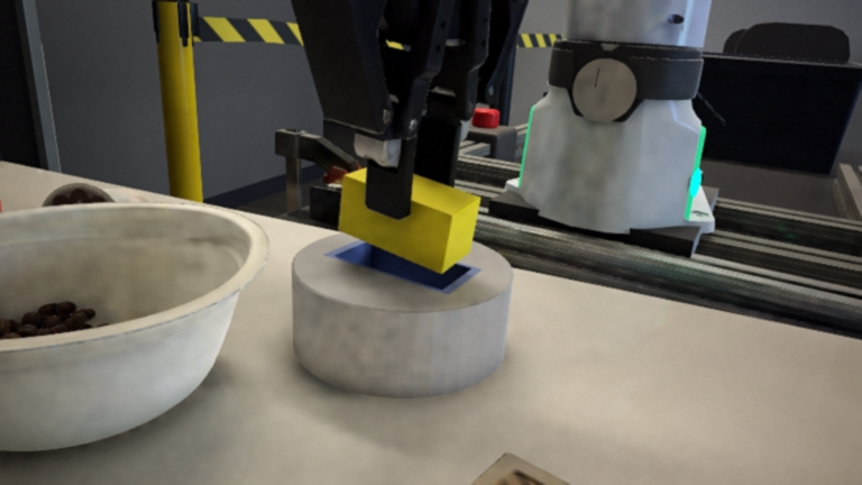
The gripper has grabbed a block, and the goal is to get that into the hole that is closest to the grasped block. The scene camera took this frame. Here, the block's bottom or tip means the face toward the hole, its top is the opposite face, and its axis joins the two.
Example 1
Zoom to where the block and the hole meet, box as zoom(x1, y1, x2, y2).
zoom(300, 100, 550, 350)
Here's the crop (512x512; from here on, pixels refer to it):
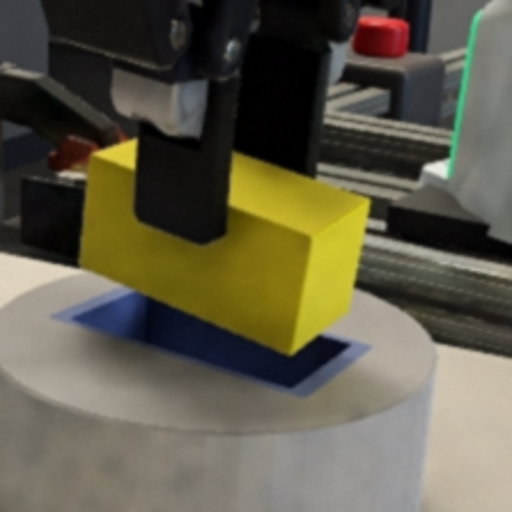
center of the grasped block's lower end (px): (215, 291)
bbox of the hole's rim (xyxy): [67, 285, 359, 388]
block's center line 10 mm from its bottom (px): (220, 252)
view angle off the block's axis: 65°
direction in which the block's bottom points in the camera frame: [-0.12, 0.90, 0.43]
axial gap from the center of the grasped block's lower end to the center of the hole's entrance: 10.4 mm
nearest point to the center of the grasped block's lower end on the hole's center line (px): (214, 291)
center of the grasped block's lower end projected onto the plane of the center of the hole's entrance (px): (213, 332)

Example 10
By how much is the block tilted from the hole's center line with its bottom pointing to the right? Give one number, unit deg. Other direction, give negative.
-4

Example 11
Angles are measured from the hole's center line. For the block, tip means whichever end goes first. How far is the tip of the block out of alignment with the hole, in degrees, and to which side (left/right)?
4 degrees, left

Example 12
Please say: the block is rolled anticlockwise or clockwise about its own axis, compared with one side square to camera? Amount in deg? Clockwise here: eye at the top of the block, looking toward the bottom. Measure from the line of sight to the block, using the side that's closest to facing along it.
33° clockwise

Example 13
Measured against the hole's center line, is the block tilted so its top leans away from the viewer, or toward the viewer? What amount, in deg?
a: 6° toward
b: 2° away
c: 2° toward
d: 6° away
a

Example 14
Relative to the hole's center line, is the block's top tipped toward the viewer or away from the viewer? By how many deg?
6° toward
